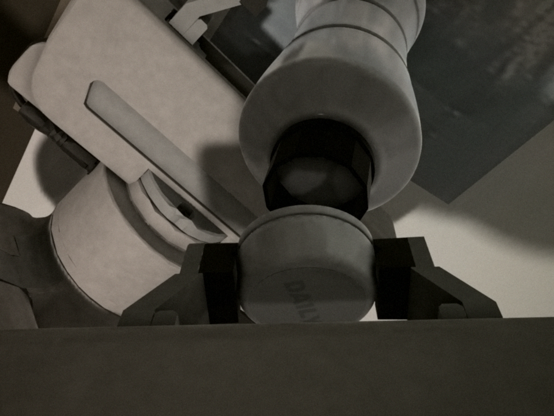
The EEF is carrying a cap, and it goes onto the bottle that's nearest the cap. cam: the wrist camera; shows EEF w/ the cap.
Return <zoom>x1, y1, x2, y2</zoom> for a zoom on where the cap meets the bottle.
<zoom>200, 90, 440, 330</zoom>
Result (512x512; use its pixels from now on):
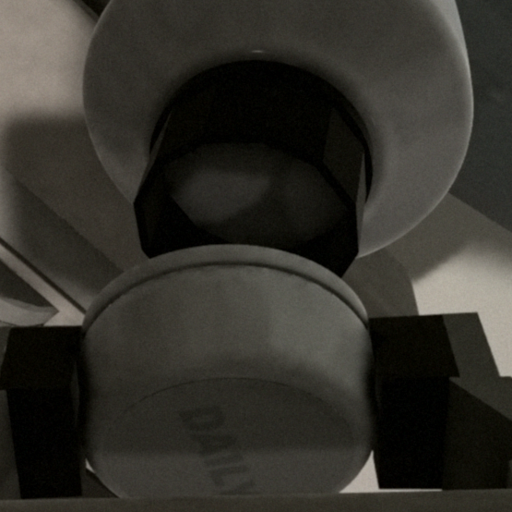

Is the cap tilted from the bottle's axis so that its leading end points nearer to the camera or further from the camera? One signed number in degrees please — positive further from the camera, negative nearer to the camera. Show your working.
Leading end at x=224, y=341
10 mm back along its center line: x=226, y=399
If it were straight, that would be at x=212, y=392
The difference has a component of 5.7 px further from the camera
At about 5.25 px/mm, that's 5.7 / 5.25 = 1.1 mm
Its tail end leans asin(1.1 / 10) = 6° that way, so its leading end points nearer to the camera
So: -6

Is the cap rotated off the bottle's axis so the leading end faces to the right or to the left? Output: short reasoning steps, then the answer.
Leading end at x=224, y=341
10 mm back along its center line: x=226, y=399
If it were straight, that would be at x=212, y=392
The difference has a component of 15.1 px to the right
At about 7.52 px/mm, that's 15.1 / 7.52 = 2.0 mm
Its tail end leans asin(2.0 / 10) = 12° that way, so its leading end points to the left
So: Left

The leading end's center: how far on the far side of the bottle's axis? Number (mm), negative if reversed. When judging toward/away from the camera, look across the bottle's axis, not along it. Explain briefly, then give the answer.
Leading end at x=224, y=341, bottle at x=245, y=228
Gap along the axis ≈ 22.2 mm
Pushed straight on, it lands at x=247, y=242
Its miss has a component of 13.4 px further from the camera
Scale that way ≈ 5.16 px/mm
Offset = 13.4 / 5.16 = 2.6 mm
So: 2.6

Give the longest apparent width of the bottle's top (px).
224 px

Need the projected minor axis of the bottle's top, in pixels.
175 px

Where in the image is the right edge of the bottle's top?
x=357, y=254

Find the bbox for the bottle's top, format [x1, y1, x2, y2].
[135, 135, 357, 312]

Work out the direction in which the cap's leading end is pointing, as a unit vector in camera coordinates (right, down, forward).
[0.00, -0.73, 0.68]
